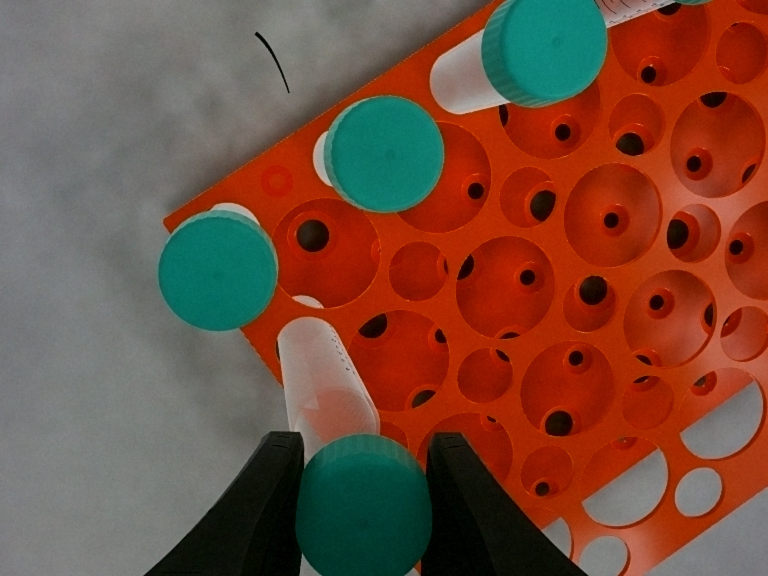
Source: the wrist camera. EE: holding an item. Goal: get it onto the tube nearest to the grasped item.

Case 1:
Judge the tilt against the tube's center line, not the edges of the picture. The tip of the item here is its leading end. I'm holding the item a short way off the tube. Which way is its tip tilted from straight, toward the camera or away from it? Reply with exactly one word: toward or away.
away

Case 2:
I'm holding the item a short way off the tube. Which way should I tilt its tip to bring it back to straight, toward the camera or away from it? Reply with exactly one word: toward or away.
toward

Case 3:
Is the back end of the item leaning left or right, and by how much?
Left, 5°

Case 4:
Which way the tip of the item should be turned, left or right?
It should be turned to the left.

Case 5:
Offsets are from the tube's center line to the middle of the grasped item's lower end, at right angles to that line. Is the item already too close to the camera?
No

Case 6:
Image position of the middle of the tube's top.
(335, 429)

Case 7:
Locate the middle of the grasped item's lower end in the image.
(363, 498)

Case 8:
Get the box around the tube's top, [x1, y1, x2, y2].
[290, 385, 380, 472]

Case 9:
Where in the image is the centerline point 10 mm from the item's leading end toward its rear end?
(364, 522)

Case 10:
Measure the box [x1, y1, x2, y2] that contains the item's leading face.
[296, 433, 429, 564]

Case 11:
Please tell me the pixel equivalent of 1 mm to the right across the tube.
5.4

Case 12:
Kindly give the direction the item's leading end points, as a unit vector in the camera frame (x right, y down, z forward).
[-0.04, -0.04, 1.00]

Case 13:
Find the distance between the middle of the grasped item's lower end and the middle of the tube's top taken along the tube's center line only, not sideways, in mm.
20.1 mm

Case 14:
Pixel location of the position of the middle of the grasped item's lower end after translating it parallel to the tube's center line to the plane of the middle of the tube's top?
(348, 449)

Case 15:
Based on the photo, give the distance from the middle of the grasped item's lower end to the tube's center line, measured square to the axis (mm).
4.6 mm
